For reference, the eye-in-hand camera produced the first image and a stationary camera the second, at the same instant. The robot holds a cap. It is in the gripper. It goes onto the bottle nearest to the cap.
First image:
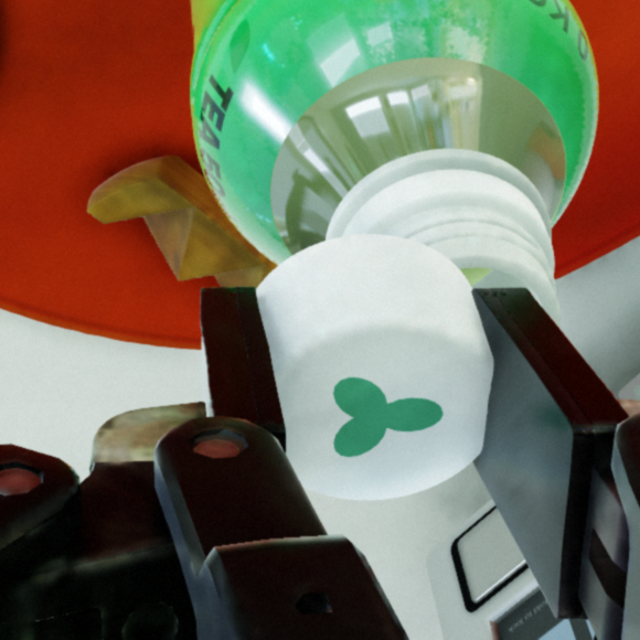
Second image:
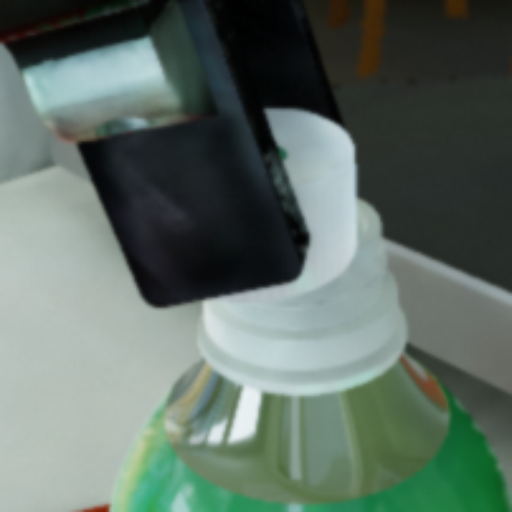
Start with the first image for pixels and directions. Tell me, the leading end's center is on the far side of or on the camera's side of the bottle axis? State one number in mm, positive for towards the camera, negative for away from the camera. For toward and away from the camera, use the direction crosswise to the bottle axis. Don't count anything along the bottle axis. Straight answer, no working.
8.9
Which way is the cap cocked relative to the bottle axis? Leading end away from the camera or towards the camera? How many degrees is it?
towards, 1°
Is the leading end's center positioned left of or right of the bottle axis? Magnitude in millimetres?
left, 13.2 mm
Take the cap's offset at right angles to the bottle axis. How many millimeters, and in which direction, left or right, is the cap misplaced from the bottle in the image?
13.2 mm, left
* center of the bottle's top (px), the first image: [465, 332]
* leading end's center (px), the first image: [358, 324]
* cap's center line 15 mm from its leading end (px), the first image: [377, 408]
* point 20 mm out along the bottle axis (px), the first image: [502, 441]
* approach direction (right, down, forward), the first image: [-0.02, -0.49, 0.87]
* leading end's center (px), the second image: [246, 249]
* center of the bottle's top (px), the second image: [297, 222]
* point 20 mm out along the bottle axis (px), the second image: [292, 101]
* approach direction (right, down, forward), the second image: [0.07, 0.92, 0.39]
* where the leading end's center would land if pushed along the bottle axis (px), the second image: [248, 271]
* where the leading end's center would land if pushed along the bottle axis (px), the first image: [354, 306]
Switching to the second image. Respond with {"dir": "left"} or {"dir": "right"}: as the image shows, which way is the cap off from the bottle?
{"dir": "left"}
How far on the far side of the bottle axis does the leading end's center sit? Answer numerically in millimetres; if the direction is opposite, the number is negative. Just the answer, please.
-14.0
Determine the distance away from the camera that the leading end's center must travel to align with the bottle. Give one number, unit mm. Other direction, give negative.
14.0
